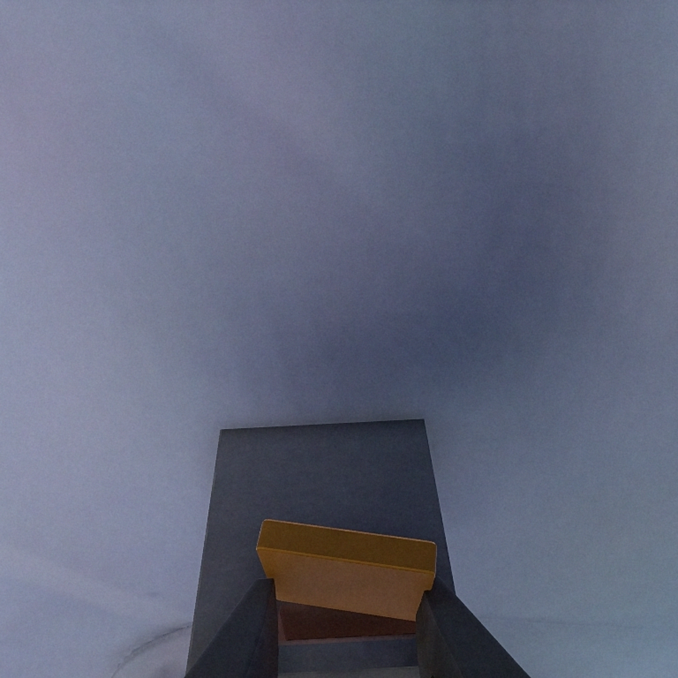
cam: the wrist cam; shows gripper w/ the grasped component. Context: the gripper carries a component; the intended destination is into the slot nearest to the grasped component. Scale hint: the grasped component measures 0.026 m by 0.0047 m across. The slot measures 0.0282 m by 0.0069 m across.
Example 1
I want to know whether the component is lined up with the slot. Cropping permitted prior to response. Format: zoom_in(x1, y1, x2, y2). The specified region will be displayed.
zoom_in(240, 418, 500, 678)
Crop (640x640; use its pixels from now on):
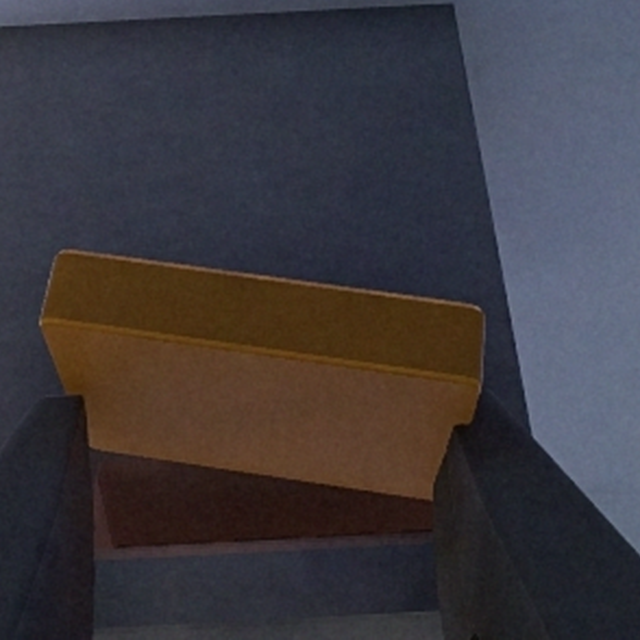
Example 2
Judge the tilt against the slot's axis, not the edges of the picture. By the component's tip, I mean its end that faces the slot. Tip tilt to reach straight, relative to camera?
11° toward the camera.
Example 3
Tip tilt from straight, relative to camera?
11° away from the camera.
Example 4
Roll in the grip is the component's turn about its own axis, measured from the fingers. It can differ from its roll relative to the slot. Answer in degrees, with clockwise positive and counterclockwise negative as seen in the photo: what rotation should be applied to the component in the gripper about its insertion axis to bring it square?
-10°
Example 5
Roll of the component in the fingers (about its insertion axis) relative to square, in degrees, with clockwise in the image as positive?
10°
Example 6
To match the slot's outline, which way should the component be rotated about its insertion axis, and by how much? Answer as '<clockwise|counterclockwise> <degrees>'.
counterclockwise 11
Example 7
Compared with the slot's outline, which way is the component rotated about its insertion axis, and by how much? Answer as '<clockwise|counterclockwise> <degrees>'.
clockwise 11
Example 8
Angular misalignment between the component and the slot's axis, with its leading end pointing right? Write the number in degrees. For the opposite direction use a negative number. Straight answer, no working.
0
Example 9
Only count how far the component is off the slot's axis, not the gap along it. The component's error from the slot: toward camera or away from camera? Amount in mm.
Toward camera, 2.4 mm.
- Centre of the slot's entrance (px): [272, 495]
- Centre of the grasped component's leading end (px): [269, 442]
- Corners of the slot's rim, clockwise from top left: [95, 461], [446, 443], [458, 530], [92, 549]
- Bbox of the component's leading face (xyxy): [85, 383, 453, 504]
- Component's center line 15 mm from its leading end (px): [265, 374]
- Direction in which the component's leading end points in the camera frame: [0.03, 0.62, 0.79]
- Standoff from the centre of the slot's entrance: 13.6 mm
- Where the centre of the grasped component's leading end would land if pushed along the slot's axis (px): [274, 525]
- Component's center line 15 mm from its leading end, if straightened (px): [262, 332]
